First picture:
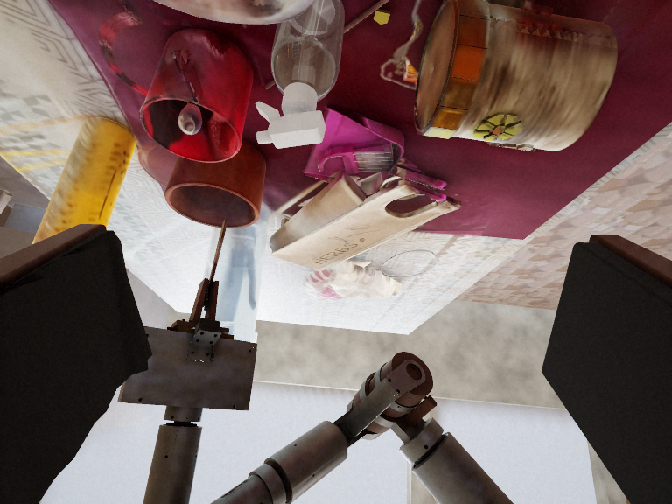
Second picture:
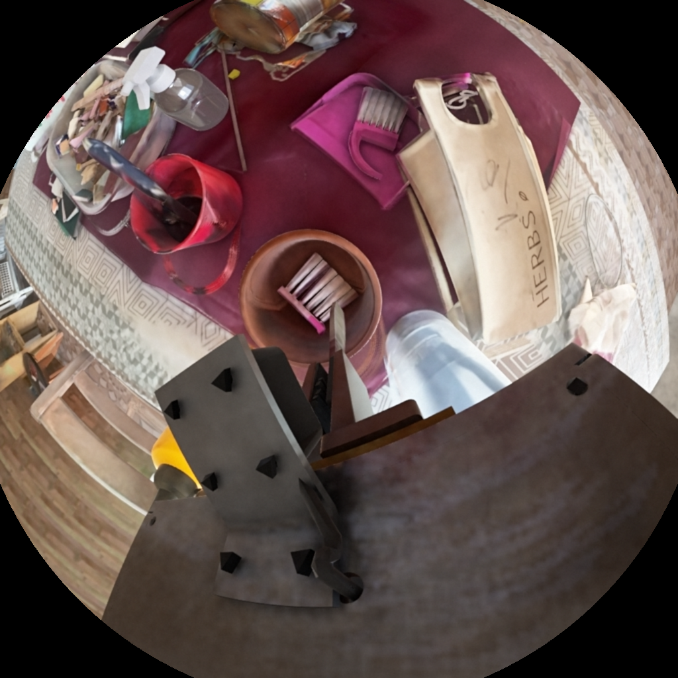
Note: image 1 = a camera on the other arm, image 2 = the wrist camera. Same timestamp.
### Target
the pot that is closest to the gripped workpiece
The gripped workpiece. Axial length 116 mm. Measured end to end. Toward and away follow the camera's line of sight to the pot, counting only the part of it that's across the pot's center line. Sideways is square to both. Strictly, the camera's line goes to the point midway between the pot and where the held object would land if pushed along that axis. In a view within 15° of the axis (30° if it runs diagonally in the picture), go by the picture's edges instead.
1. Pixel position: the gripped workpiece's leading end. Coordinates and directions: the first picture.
(225, 220)

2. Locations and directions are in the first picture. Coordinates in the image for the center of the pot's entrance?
(213, 207)

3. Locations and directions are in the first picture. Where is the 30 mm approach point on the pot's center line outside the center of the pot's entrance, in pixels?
(208, 227)

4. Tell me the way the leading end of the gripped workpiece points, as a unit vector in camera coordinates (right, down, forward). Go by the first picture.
[0.12, -0.93, 0.35]

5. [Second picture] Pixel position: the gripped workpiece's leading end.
(338, 307)

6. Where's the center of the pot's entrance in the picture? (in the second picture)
(307, 304)

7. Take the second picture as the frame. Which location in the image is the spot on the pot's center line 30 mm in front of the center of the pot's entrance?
(301, 316)

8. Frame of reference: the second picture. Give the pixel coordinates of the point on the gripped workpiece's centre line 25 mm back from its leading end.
(338, 319)

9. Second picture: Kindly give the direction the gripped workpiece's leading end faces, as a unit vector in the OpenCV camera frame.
[0.00, -0.47, 0.88]

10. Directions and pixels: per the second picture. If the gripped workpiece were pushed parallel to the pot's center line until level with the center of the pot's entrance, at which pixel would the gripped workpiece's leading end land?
(338, 305)

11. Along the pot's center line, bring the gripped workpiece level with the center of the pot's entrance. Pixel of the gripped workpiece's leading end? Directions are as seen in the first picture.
(226, 216)

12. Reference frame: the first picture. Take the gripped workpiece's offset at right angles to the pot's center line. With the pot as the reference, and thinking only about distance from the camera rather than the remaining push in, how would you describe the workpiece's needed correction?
Closer to the camera

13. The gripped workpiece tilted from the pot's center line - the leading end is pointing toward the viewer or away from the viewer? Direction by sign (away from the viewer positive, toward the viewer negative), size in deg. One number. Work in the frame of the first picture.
-3

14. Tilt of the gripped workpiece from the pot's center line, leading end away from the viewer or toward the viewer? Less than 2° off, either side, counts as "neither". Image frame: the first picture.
toward

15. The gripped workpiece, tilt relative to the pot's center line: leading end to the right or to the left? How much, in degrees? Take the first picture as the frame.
right, 1°

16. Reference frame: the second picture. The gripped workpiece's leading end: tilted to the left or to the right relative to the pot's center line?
left

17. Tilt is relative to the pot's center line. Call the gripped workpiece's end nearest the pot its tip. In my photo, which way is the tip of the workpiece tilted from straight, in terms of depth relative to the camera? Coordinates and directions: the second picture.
Toward the camera

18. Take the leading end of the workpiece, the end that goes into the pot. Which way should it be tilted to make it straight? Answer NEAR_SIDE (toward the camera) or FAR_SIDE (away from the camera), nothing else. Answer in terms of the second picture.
FAR_SIDE
